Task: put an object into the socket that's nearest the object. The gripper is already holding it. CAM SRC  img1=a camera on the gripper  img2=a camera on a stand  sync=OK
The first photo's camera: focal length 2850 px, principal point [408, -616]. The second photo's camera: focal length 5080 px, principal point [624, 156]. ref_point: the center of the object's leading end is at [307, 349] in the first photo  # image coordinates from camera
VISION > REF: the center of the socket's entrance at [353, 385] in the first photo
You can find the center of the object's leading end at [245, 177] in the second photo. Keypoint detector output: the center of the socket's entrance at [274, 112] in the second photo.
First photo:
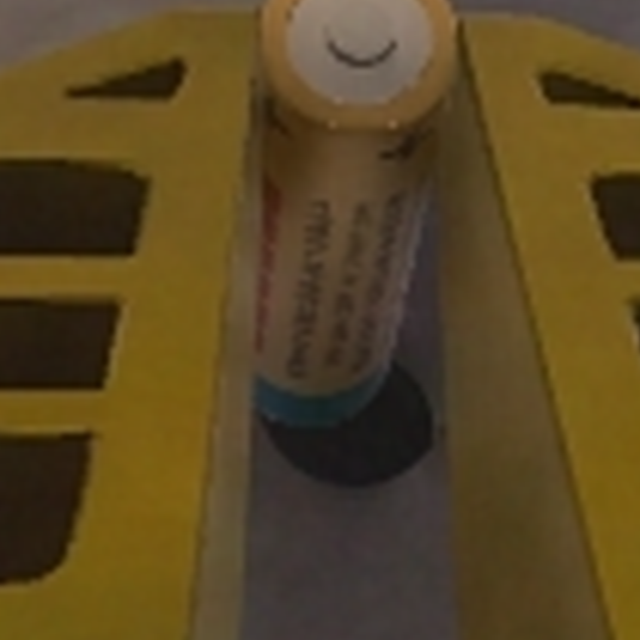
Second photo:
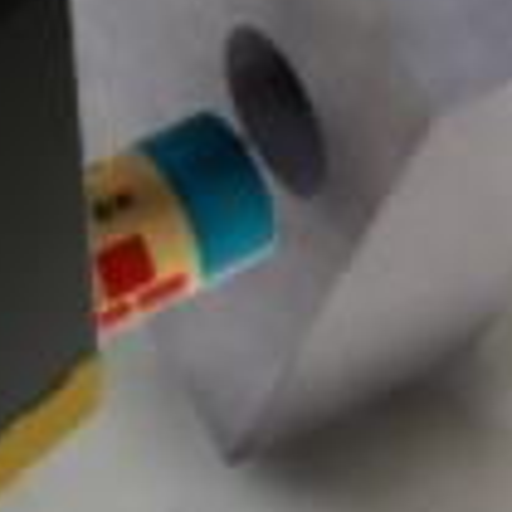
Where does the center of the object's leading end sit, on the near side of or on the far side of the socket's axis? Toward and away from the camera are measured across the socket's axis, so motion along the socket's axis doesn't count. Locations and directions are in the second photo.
near side
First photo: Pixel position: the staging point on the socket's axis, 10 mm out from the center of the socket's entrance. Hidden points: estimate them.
[362, 336]
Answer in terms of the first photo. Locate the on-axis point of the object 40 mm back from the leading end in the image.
[356, 57]
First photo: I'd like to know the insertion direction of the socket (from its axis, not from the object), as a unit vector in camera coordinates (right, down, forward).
[-0.07, 0.58, 0.81]
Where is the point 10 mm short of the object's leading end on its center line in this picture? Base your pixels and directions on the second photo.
[108, 243]
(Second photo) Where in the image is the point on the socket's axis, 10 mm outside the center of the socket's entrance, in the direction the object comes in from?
[141, 172]
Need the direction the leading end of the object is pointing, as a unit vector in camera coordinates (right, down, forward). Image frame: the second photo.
[0.83, -0.41, 0.38]
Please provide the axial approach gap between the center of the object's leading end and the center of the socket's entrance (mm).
4 mm
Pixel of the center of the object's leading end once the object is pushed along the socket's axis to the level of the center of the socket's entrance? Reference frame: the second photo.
[300, 152]
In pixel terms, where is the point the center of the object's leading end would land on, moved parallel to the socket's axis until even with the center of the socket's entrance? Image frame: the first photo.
[304, 369]
